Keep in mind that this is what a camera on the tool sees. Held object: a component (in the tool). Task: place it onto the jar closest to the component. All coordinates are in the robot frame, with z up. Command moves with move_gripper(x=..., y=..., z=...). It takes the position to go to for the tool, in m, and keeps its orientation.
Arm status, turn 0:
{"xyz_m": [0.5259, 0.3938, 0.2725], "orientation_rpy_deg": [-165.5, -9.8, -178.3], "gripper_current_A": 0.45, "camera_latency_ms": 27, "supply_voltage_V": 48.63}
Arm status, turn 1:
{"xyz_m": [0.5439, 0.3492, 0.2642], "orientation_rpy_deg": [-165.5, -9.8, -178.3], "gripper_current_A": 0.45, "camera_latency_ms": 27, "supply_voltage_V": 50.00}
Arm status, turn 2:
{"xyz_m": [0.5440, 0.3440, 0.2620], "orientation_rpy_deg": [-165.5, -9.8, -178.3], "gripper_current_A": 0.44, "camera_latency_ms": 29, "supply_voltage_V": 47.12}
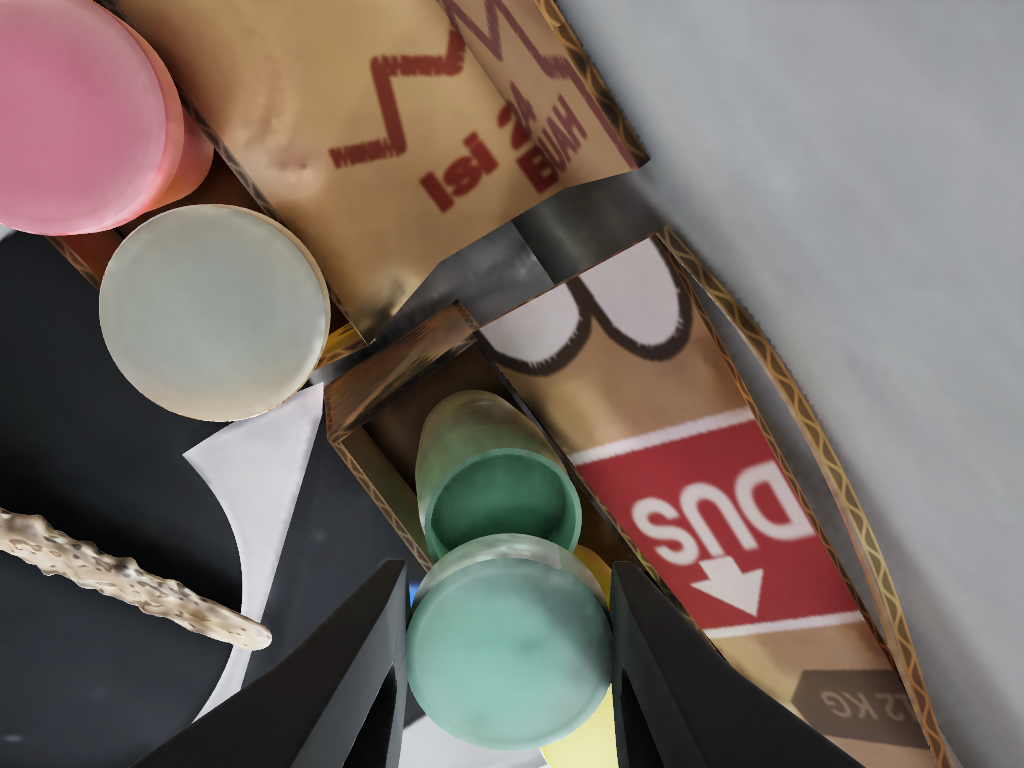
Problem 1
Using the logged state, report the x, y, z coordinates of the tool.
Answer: [0.5440, 0.3440, 0.2620]
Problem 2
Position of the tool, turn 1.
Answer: [0.5439, 0.3492, 0.2642]
